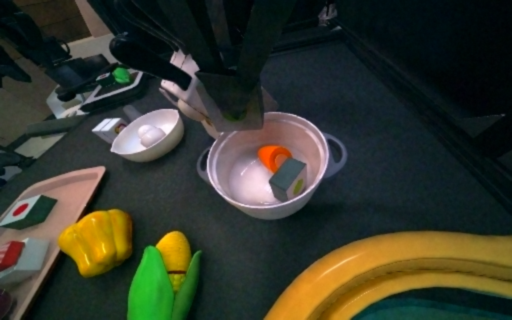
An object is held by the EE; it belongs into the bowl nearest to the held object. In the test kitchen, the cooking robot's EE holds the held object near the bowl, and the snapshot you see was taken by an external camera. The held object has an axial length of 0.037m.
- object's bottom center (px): [241, 122]
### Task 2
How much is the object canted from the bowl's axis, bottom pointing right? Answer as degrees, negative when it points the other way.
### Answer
-2
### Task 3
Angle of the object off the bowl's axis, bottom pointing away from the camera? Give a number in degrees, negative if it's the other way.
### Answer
+1
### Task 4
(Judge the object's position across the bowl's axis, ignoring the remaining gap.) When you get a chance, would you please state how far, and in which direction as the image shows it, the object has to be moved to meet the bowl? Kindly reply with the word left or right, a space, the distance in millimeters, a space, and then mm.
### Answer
right 12.3 mm
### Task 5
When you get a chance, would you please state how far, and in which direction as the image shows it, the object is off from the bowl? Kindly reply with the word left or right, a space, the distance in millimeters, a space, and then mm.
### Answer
left 12.3 mm
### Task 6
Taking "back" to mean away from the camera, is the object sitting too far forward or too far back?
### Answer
too far back
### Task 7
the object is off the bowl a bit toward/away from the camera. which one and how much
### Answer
away, 3.2 mm
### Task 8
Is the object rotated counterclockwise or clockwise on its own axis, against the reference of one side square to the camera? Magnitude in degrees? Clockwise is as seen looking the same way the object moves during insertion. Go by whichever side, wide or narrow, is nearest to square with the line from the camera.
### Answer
18 degrees clockwise
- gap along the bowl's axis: 3.54 cm
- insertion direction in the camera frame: [0.19, 0.60, 0.78]
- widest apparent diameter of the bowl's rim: 119 px
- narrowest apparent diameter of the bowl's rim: 91 px
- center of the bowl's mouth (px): [263, 149]
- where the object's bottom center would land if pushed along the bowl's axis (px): [250, 150]
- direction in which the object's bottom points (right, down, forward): [0.16, 0.59, 0.79]
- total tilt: 2 degrees
